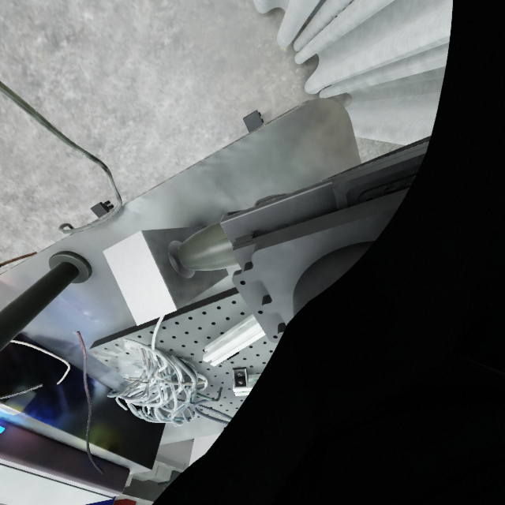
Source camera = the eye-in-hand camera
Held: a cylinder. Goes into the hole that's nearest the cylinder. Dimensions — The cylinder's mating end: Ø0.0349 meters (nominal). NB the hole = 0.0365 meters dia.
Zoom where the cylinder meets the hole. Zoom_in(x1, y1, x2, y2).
zoom_in(150, 230, 250, 330)
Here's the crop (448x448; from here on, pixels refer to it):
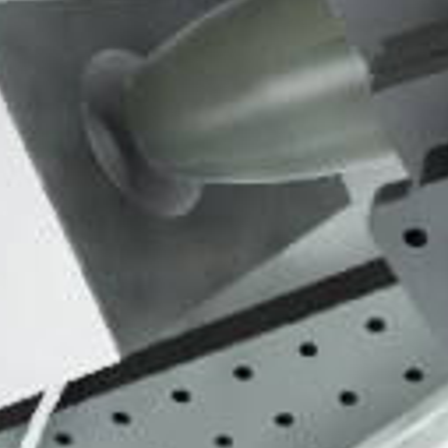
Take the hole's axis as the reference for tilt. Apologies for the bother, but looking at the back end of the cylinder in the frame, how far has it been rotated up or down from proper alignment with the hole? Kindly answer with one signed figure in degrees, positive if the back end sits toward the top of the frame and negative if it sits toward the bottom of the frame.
-6.4°
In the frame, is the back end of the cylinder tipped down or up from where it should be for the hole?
down
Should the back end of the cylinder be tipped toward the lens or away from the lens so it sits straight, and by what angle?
Away from the lens, 3.2°
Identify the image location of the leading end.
(163, 121)
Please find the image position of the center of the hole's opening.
(146, 132)
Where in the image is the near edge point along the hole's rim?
(96, 155)
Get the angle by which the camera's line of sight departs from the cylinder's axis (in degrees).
55.3°
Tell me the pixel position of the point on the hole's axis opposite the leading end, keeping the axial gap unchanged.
(165, 123)
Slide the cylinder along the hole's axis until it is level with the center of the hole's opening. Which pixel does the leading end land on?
(144, 130)
